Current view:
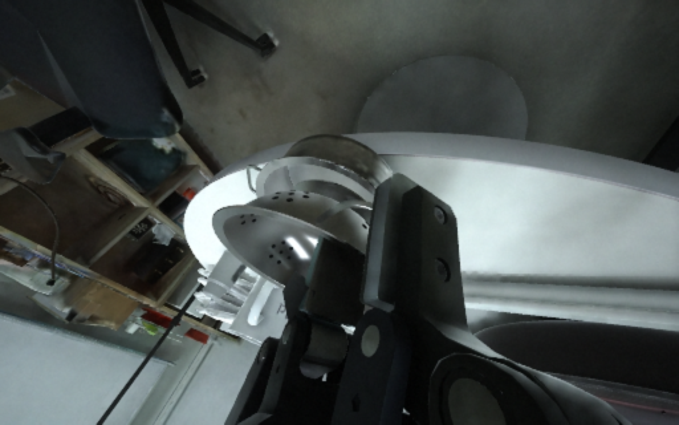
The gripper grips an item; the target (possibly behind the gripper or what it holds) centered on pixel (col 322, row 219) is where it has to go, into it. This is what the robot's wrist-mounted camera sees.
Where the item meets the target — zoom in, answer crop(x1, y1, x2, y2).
crop(200, 90, 510, 400)
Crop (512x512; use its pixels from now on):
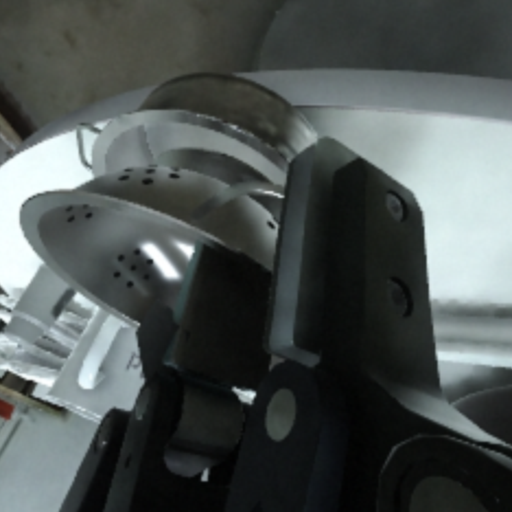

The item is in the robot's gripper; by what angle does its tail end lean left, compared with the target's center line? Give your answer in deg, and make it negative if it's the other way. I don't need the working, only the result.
1

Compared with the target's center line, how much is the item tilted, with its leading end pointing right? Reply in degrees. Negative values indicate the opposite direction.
1

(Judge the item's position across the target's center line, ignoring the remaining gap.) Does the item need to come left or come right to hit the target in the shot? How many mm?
Left, 4.4 mm

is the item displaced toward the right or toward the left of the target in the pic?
toward the right

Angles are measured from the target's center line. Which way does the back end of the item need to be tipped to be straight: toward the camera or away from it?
The back end needs to be tipped toward the camera.

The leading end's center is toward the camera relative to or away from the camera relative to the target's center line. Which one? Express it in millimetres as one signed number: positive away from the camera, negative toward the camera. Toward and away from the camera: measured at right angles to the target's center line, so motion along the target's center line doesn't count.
-16.6
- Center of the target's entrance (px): (202, 213)
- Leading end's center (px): (218, 205)
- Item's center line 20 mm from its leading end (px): (197, 250)
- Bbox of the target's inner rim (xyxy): [102, 122, 312, 276]
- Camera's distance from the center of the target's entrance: 15.4 cm
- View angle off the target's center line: 56°
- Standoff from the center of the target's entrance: 4.8 mm
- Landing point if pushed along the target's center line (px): (223, 196)
